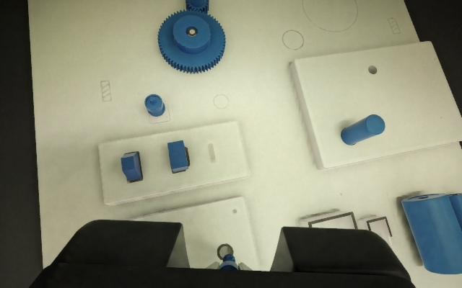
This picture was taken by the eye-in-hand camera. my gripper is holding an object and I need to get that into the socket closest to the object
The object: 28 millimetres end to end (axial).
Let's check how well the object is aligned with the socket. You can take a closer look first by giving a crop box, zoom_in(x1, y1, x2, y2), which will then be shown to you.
zoom_in(180, 188, 280, 288)
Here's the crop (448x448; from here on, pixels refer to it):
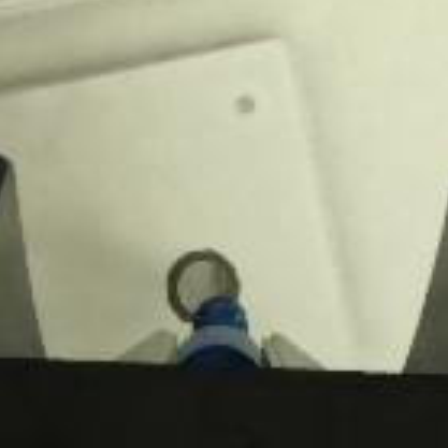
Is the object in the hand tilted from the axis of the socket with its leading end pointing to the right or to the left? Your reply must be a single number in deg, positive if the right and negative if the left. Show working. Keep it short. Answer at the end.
Leading end at (220, 323)
10 mm back along its center line: (219, 347)
If it were straight, that would be at (227, 338)
The difference has a component of 8.0 px to the left
At about 7.02 px/mm, that's 8.0 / 7.02 = 1.1 mm
Its rear end leans asin(1.1 / 10) = 6° that way, so its leading end points to the right
Answer: +6
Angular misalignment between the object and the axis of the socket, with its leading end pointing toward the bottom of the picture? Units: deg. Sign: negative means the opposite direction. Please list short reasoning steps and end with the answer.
Leading end at (220, 323)
10 mm back along its center line: (219, 347)
If it were straight, that would be at (227, 338)
The difference has a component of 8.6 px toward the bottom of the picture
At about 7.61 px/mm, that's 8.6 / 7.61 = 1.1 mm
Its rear end leans asin(1.1 / 10) = 6° that way, so its leading end points toward the top of the picture
Answer: -6
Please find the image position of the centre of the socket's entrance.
(202, 287)
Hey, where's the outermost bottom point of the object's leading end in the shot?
(220, 352)
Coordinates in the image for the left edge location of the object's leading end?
(192, 323)
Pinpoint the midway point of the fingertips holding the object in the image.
(213, 361)
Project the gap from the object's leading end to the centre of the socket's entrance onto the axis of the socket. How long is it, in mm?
Hard to tell from nearly end-on: roughly 16 to 39 mm. A side view would settle it.
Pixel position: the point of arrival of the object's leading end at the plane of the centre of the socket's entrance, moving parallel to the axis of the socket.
(203, 287)
